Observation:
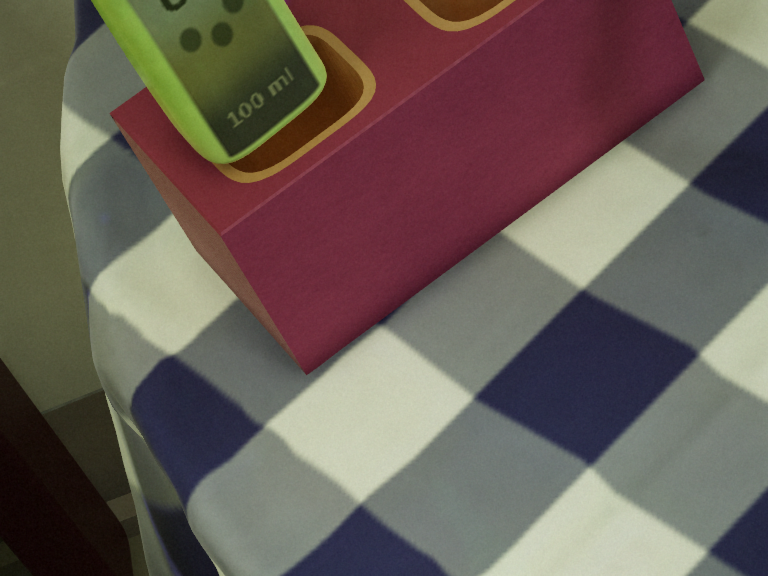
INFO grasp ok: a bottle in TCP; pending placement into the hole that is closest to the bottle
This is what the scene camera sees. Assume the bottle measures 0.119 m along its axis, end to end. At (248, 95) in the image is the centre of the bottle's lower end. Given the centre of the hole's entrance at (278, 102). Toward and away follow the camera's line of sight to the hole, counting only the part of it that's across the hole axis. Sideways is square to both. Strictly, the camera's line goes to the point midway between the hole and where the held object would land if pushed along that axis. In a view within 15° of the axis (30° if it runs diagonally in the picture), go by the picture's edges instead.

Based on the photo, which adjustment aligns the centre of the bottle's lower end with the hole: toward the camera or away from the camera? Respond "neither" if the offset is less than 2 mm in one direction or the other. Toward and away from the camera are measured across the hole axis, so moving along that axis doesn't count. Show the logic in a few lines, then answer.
Bottom at (248, 95), hole at (278, 102)
Gap along the axis ≈ 3.1 mm
Pushed straight in, it lands at (253, 103)
Its miss has a component of 11.5 px away from the camera
Scale that way ≈ 2.43 px/mm
Offset = 11.5 / 2.43 = 4.7 mm
So: toward
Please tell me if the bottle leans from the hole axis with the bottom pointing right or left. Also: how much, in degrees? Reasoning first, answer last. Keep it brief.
Bottom at (248, 95)
30 mm back along its center line: (197, 21)
If it were straight, that would be at (202, 15)
The difference has a component of 6.6 px left
At about 3.95 px/mm, that's 6.6 / 3.95 = 1.7 mm
Its top leans asin(1.7 / 30) = 3° that way, so its bottom points right
So: right, 3°
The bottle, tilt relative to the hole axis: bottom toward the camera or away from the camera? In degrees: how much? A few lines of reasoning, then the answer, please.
Bottom at (248, 95)
30 mm back along its center line: (197, 21)
If it were straight, that would be at (202, 15)
The difference has a component of 2.9 px toward the camera
At about 2.39 px/mm, that's 2.9 / 2.39 = 1.2 mm
Its top leans asin(1.2 / 30) = 2° that way, so its bottom points away from the camera
So: away, 2°
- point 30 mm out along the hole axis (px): (232, 22)
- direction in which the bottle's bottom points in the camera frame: [0.39, 0.58, 0.71]
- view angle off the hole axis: 51°
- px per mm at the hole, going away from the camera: 2.4
